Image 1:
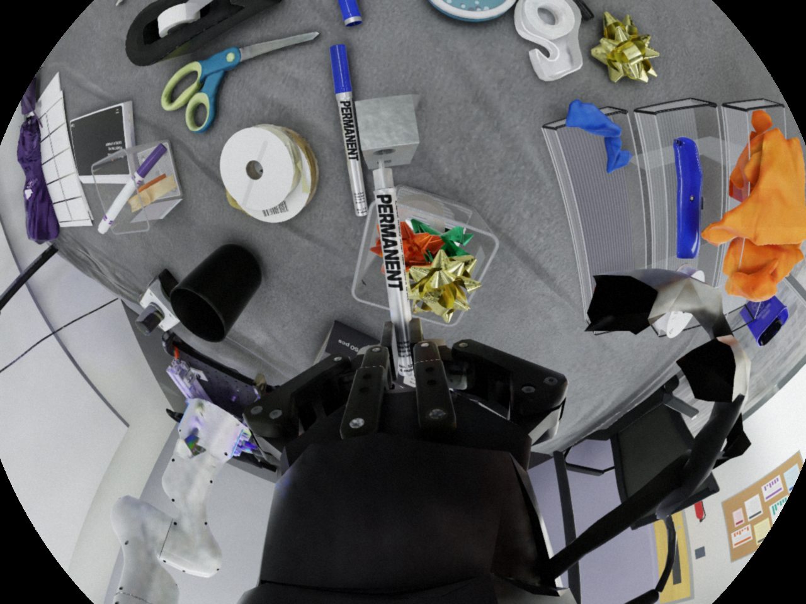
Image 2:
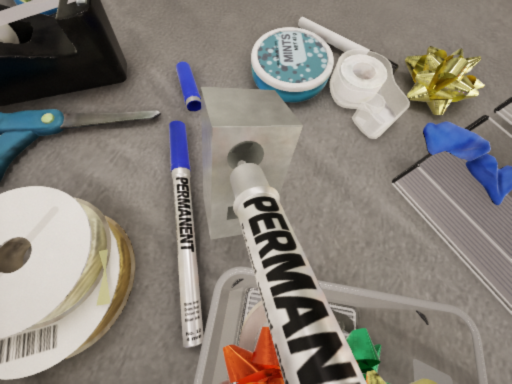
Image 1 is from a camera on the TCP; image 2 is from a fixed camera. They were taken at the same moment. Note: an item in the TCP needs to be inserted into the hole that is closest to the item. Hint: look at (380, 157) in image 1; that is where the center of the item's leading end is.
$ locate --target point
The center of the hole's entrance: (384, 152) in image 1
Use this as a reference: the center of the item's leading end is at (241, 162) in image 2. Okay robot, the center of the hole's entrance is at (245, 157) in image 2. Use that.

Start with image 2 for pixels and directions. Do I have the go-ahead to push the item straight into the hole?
No. Tilt the item's tail end 3 degrees further from the camera, pivoting on its leading end. Move the item 2 mm to the right and 1 mm further from the camera. Then slide it straight in.
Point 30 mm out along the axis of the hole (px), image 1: (391, 199)
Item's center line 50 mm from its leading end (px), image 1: (390, 238)
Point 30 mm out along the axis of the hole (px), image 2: (271, 221)
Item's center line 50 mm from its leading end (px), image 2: (294, 305)
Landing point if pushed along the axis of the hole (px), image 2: (239, 157)
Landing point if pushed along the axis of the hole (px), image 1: (379, 152)

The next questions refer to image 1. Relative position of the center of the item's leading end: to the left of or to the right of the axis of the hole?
Left

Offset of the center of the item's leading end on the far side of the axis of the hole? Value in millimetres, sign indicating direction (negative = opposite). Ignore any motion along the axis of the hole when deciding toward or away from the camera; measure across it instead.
0
